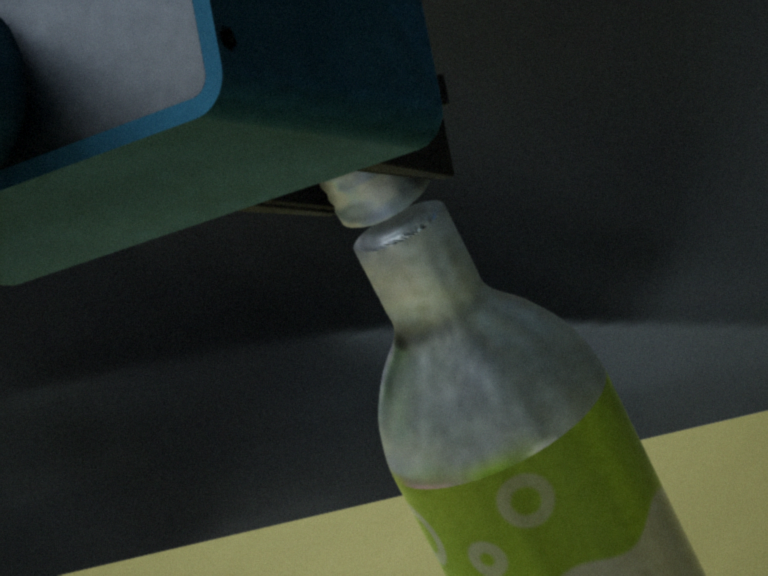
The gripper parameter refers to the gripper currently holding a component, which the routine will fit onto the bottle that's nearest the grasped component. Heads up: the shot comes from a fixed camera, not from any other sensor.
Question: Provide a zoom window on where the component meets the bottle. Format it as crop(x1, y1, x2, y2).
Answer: crop(300, 110, 480, 290)
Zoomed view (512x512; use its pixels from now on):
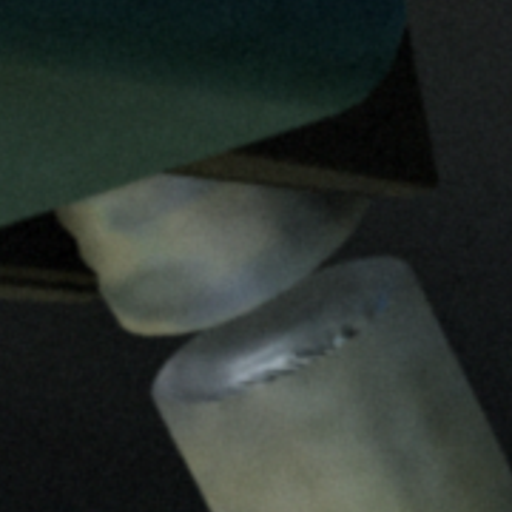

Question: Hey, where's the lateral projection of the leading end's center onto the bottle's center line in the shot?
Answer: (263, 297)

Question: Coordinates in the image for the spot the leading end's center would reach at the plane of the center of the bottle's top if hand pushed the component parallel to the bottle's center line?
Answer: (270, 284)

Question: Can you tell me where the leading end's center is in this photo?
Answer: (252, 250)

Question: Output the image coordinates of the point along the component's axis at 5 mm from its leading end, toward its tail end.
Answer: (226, 209)

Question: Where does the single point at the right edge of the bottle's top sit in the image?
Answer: (410, 266)

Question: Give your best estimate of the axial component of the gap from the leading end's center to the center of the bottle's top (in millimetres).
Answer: 3.8 mm

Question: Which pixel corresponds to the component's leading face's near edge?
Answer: (279, 300)

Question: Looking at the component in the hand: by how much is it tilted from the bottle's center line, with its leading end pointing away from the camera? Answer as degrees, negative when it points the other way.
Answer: +5

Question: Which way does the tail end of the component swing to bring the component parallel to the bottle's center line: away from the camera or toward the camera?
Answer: Away

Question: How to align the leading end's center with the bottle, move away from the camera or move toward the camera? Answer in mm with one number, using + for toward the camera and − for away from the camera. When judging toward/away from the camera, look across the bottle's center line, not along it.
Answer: +15.2

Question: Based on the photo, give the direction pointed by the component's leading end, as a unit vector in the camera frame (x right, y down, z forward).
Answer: [0.49, 0.77, 0.40]

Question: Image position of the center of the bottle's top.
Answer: (281, 332)
